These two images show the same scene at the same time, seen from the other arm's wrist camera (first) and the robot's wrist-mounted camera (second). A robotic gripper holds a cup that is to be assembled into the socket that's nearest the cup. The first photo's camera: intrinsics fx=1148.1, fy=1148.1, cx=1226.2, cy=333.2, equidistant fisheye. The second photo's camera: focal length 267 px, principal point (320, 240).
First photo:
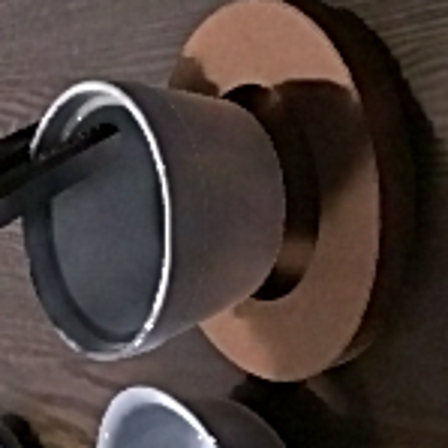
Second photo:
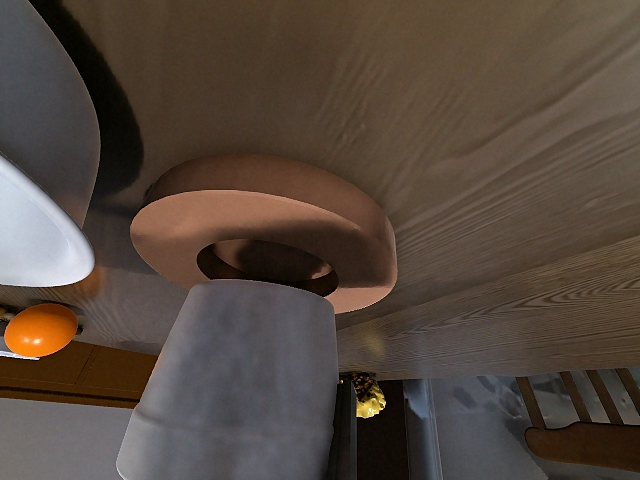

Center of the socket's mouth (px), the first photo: (253, 193)
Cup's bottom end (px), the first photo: (220, 202)
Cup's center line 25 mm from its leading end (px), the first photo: (174, 209)
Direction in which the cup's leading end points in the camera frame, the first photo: [-0.09, -0.18, 0.98]
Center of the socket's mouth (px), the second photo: (269, 277)
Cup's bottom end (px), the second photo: (265, 297)
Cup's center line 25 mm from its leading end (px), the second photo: (256, 349)
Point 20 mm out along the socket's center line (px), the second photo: (261, 312)
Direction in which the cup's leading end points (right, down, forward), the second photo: [0.10, -0.91, 0.41]
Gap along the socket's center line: 13.3 mm
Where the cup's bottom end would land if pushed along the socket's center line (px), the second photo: (270, 274)
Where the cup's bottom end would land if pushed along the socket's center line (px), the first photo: (246, 196)
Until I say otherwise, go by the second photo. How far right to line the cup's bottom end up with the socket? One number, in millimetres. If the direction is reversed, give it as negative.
-0.4
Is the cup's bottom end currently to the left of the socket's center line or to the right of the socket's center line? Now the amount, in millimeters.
0.4 mm right
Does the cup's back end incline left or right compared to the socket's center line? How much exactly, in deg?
1° right
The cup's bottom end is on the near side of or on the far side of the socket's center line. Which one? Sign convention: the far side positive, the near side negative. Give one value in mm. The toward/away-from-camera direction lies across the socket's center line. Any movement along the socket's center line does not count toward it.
-4.4
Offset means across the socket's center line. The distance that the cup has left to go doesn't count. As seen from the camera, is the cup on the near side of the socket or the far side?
near
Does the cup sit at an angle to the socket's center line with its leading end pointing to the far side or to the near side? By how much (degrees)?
8° to the near side
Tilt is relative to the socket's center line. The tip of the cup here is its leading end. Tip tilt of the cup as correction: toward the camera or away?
As correction, the tip should be tilted 8° away from the camera.
